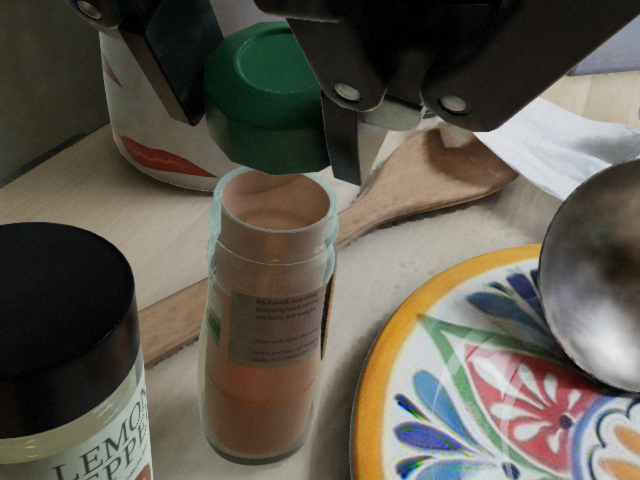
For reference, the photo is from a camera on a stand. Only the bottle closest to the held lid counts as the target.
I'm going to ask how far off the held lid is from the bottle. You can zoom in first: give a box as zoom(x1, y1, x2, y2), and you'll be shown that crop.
zoom(140, 10, 460, 330)
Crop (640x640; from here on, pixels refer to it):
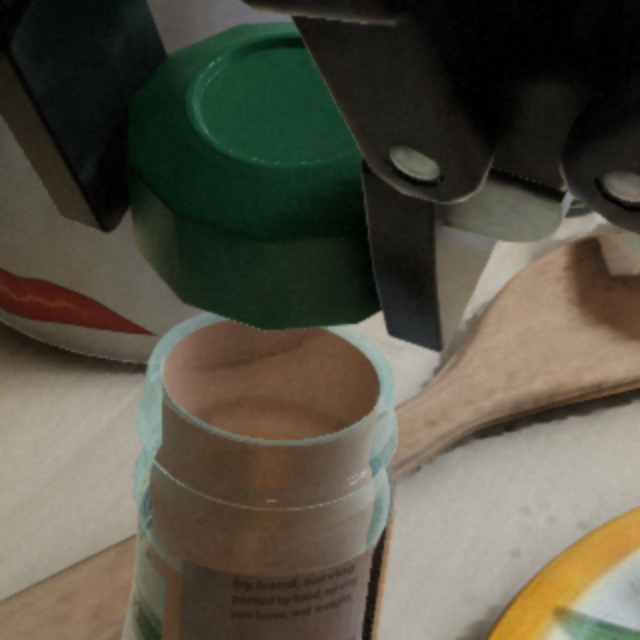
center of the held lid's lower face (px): [296, 211]
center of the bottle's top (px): [272, 370]
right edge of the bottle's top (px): [397, 382]
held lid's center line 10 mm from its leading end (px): [294, 148]
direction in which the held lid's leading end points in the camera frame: [-0.01, 0.59, 0.80]
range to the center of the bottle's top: 18.2 cm
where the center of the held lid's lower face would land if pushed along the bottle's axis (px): [280, 382]
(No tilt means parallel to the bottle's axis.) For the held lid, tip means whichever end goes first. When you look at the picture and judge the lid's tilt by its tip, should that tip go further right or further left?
The tip should go further left.
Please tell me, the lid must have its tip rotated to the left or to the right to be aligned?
To the left.
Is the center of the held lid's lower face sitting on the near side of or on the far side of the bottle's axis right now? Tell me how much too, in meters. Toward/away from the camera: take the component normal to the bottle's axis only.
0.0026 m to the near side
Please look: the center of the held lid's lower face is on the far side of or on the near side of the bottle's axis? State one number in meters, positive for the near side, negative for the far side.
0.0026
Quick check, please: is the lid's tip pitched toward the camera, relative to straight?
No
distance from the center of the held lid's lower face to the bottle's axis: 0.0028 m
